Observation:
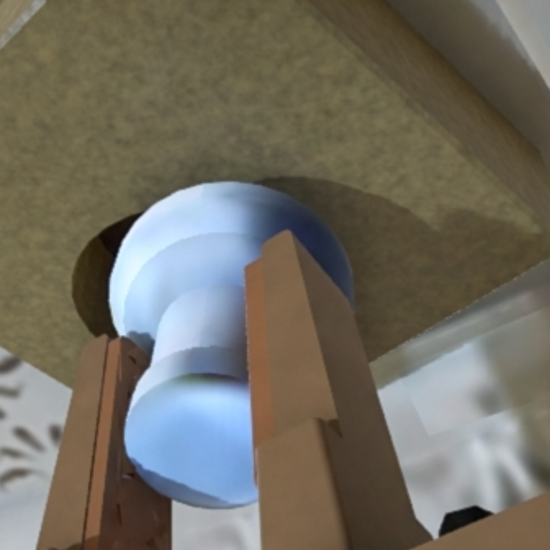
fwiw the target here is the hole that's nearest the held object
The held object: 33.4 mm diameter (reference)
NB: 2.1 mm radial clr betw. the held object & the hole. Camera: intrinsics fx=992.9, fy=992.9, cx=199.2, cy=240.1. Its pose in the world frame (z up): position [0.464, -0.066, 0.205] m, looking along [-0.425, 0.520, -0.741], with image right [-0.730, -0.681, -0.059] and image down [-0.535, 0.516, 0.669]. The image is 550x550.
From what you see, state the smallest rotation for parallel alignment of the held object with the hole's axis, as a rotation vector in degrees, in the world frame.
[-8, -11, 0]
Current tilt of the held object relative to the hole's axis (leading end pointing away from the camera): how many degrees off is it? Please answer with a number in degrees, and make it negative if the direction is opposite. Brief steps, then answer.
If it were straight, the held object would be seen about 45° from end-on
It's seen about 31° from end-on
Its back end leans 45 - 31 = 14° nearer to the camera, so its leading end points further from the camera
Answer: 14
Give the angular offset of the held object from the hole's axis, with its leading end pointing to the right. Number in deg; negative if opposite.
3
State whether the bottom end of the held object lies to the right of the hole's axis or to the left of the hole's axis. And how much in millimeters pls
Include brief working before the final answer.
Leading end at (232, 290), hole at (189, 297)
Gap along the axis ≈ 11.6 mm
Pushed straight in, it lands at (235, 235)
Its miss has a component of 40.8 px to the right
Scale that way ≈ 6.52 px/mm
Offset = 40.8 / 6.52 = 6.3 mm
Answer: 6.3 mm right
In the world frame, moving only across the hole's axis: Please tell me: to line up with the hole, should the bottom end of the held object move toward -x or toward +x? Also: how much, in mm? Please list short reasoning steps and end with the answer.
Move to the right ≈ -6.3 mm, along [-0.76, -0.65, 0.00]
Move further from the camera ≈ 13.8 mm, along [-0.65, 0.76, 0.00]
x: -6.3 × -0.76 + 13.8 × -0.65 = -4.2 mm
Answer: 4.2 mm -x
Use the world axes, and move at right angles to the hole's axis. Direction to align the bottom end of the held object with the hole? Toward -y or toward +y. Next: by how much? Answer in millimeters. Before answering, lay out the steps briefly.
Move to the right ≈ -6.3 mm, along [-0.76, -0.65, 0.00]
Move further from the camera ≈ 13.8 mm, along [-0.65, 0.76, 0.00]
y: -6.3 × -0.65 + 13.8 × 0.76 = 14.6 mm
Answer: 14.6 mm +y
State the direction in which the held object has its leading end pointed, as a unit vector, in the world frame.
[-0.20, 0.14, -0.97]
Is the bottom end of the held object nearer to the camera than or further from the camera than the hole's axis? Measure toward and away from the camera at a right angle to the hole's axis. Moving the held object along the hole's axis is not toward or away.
Nearer
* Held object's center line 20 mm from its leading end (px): (220, 374)
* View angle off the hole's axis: 46 degrees
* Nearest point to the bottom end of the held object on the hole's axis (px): (184, 352)
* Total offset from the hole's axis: 15.2 mm
